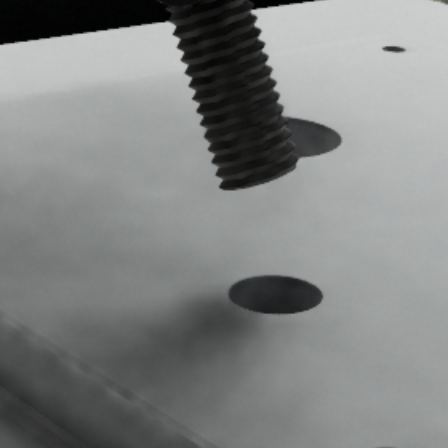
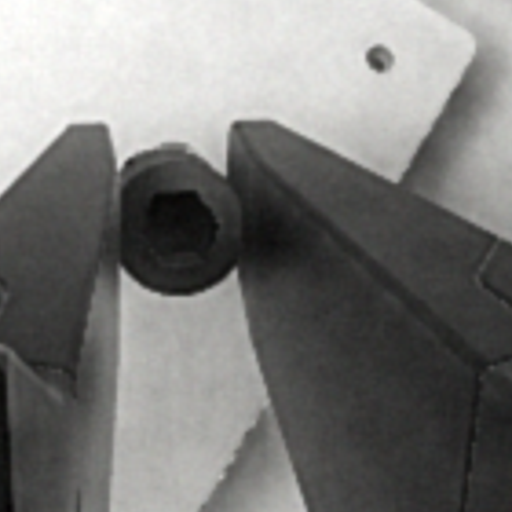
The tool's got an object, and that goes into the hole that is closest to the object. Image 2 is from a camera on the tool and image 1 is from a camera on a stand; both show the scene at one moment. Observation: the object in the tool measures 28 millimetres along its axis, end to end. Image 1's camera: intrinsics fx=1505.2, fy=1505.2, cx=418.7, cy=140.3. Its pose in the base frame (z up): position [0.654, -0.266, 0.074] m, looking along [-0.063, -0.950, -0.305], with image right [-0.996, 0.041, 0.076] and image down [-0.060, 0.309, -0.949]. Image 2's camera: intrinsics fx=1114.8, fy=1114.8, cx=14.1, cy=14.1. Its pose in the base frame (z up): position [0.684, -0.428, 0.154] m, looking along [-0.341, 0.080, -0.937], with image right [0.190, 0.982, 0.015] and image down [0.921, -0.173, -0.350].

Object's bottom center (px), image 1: (260, 176)
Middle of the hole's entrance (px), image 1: (275, 293)
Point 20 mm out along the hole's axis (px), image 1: (286, 93)
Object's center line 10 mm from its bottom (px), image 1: (231, 78)
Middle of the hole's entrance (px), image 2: (176, 175)
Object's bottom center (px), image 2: (150, 184)
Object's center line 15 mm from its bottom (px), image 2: (164, 204)
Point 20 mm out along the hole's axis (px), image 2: (203, 136)
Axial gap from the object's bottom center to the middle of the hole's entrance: 10 mm
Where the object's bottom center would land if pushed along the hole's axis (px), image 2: (140, 200)
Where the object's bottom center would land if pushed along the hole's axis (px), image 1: (255, 271)
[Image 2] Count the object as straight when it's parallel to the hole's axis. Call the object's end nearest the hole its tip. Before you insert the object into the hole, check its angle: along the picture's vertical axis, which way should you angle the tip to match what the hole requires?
Down
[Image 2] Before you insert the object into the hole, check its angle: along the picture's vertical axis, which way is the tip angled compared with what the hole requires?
Up
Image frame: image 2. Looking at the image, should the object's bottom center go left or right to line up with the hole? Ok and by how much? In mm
Right, 5 mm
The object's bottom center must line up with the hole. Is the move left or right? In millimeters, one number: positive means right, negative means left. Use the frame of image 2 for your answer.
+5
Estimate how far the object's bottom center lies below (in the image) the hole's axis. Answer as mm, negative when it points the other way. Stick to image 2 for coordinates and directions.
+3
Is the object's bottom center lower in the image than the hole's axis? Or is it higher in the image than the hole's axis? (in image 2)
Lower
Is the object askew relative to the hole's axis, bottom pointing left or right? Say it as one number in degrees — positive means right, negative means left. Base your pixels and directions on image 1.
+19
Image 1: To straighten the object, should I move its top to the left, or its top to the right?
Top to the right
